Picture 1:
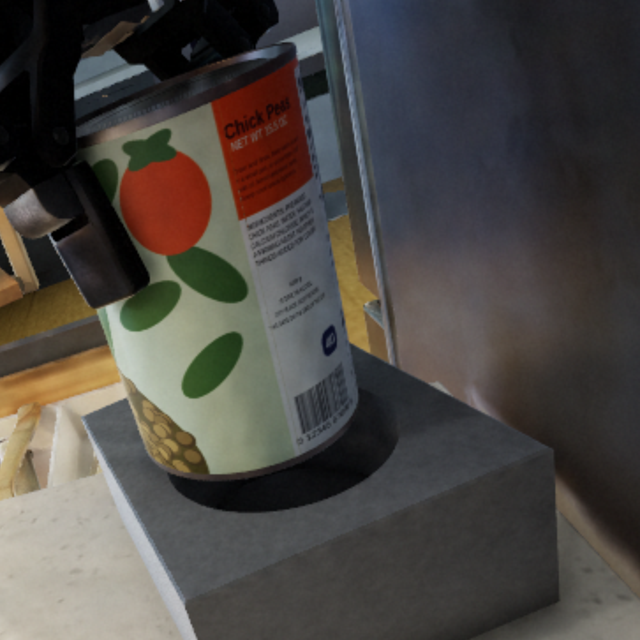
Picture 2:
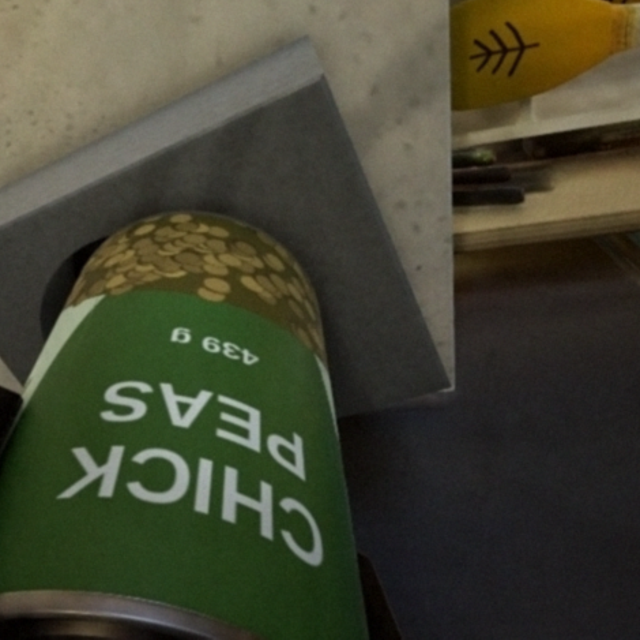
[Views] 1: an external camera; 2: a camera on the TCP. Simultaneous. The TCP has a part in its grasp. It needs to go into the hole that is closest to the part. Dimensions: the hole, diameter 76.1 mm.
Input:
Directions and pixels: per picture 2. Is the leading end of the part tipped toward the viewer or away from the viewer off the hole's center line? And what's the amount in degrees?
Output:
0°
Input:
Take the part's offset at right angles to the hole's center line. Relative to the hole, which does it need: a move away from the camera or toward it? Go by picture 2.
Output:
away
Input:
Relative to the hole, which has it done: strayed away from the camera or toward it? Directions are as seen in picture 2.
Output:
toward
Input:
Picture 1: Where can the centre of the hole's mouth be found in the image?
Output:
(275,440)
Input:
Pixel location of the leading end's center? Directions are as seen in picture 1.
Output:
(246,418)
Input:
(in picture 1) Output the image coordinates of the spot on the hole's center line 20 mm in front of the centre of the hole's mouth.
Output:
(262,390)
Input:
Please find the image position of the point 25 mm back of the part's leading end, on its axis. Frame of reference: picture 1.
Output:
(230,357)
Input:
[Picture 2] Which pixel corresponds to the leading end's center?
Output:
(194,319)
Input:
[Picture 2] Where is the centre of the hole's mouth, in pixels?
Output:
(154,336)
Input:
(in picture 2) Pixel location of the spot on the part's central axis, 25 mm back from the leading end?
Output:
(185,373)
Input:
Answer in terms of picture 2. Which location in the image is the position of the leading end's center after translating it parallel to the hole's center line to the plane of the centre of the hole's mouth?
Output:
(195,314)
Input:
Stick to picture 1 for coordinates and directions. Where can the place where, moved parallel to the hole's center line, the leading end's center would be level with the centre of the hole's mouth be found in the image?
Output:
(248,425)
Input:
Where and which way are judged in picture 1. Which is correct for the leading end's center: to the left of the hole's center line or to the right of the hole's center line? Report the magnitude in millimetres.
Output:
7.4 mm left
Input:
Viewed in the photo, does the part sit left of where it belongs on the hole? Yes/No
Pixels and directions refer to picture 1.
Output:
Yes
